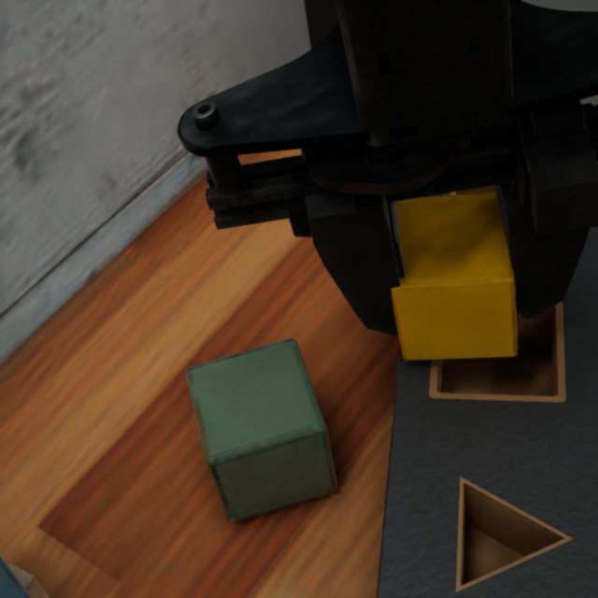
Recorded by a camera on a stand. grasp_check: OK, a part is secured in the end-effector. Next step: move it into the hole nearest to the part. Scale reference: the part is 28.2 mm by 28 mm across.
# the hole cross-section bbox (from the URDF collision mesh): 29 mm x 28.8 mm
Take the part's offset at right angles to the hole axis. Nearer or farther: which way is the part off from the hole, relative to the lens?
Farther

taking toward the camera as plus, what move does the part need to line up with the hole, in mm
+7.3 mm

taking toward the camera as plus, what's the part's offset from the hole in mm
-7.3 mm

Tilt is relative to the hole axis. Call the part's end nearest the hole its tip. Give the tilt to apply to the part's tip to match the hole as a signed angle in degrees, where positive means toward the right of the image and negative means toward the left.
-3.4°

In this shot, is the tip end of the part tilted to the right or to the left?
It's tilted to the right.

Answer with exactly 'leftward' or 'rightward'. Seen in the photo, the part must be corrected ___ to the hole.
rightward

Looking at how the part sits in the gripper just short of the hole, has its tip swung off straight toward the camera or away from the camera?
Its tip has swung 3.8° away from the camera.

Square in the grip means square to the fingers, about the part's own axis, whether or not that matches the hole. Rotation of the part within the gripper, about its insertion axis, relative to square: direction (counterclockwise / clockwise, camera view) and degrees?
clockwise, 7.0°

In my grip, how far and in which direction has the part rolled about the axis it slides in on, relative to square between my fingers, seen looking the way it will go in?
7.0° clockwise

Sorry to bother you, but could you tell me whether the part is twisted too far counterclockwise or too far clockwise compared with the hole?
Counterclockwise

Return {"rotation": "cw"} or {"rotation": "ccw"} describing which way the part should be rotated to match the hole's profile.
{"rotation": "cw"}

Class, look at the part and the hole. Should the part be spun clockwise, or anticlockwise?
clockwise
